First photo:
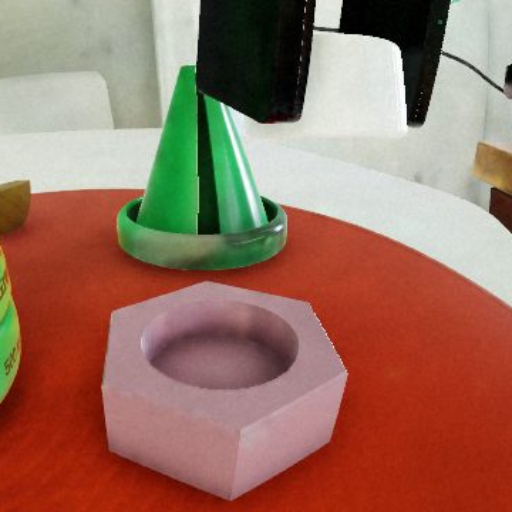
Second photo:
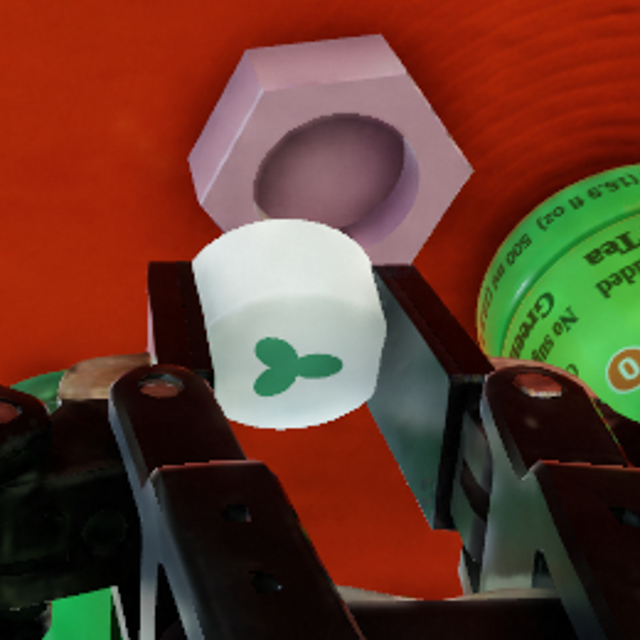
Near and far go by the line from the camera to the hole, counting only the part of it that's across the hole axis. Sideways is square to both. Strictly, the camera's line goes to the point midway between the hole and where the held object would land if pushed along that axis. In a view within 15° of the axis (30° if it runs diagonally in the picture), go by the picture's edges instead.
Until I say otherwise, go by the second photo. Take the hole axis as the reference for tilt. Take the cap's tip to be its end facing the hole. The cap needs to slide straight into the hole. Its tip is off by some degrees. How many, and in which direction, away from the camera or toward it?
7.4 degrees, toward the camera.
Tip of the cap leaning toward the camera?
Yes
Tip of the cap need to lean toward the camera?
No
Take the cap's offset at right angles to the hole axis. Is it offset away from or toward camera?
Toward
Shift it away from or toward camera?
Away
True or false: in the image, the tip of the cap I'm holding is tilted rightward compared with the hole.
True
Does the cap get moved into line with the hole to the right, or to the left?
right
